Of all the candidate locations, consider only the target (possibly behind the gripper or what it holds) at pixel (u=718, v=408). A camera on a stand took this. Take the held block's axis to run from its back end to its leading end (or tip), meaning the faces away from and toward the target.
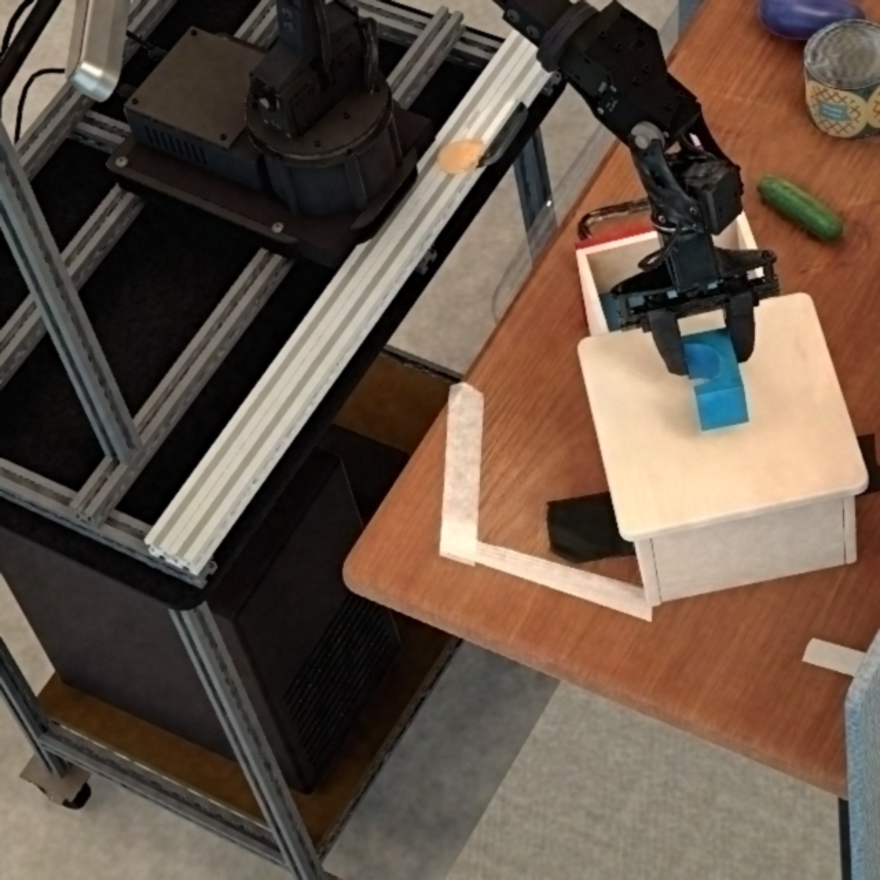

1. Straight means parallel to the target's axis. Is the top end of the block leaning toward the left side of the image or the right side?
Left side
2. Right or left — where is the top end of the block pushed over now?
It is pushed over to the left.
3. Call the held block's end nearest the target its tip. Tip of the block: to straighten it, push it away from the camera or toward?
Away
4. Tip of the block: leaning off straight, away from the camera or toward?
Toward
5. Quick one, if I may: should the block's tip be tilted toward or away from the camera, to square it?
Away
